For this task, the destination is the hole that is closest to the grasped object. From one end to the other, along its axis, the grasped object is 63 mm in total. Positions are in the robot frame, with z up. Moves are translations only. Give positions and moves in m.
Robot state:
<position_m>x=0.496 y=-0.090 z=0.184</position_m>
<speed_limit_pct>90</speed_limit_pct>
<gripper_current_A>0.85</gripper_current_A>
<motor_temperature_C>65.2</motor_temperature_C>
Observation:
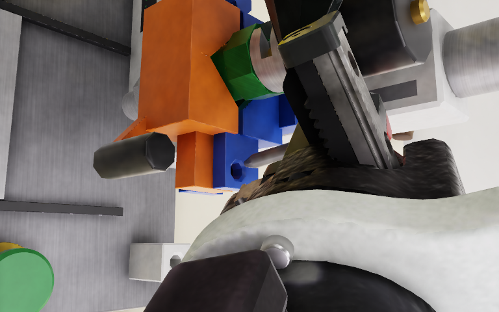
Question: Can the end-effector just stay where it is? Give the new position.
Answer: x=0.496 y=-0.090 z=0.184

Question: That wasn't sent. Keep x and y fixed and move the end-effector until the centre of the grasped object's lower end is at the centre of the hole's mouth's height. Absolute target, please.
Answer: x=0.496 y=-0.090 z=0.182
